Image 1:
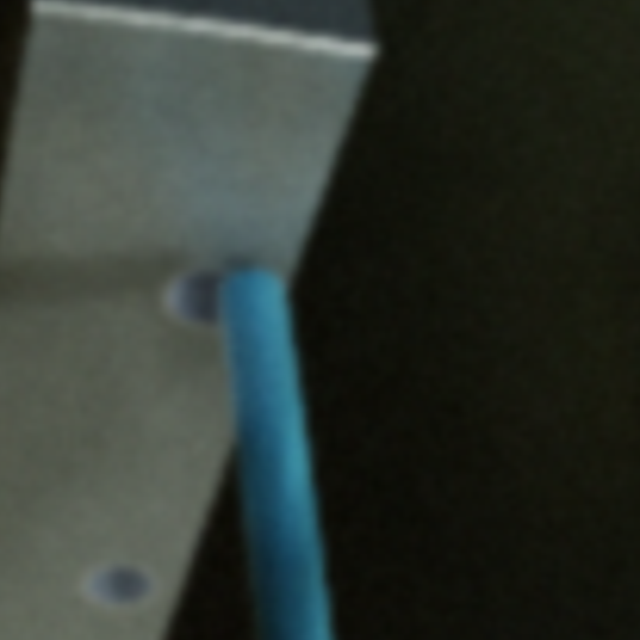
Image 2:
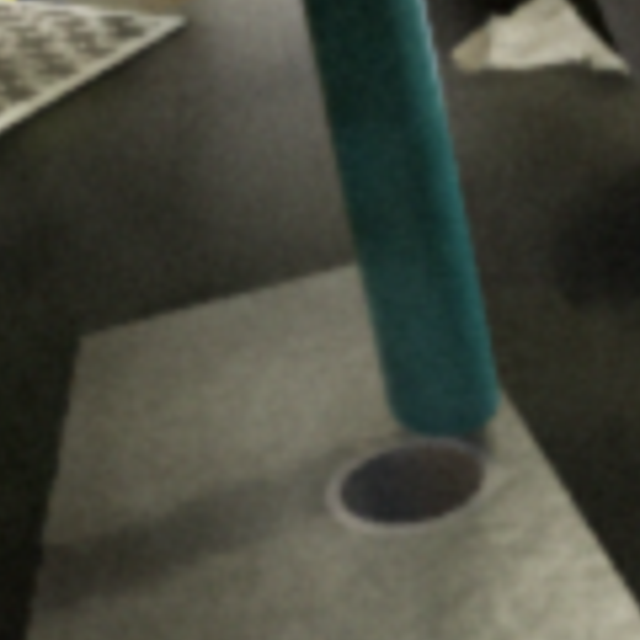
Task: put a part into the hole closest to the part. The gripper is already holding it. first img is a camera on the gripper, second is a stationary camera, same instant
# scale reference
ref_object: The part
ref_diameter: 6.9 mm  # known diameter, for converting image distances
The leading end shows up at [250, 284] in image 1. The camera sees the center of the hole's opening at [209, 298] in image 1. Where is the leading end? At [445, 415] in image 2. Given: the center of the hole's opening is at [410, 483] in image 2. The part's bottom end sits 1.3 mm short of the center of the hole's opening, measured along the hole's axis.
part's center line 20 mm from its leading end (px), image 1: [270, 434]
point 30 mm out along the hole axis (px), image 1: [215, 512]
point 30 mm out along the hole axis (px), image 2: [266, 8]
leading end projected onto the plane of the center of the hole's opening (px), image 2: [451, 434]
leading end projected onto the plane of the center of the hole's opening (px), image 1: [250, 275]

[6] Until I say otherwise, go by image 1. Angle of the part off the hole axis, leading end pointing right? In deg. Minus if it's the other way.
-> -4

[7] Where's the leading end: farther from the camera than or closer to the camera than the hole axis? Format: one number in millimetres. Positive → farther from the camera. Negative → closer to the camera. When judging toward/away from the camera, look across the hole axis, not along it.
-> -3.5

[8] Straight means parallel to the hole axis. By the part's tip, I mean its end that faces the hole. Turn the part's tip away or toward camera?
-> away

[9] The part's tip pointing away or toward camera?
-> toward

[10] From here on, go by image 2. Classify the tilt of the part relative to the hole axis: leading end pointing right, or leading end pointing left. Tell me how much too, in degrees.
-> 5° left

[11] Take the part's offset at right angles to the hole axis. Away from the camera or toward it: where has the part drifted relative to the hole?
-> Away from it

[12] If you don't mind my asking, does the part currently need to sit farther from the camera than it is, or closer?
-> closer
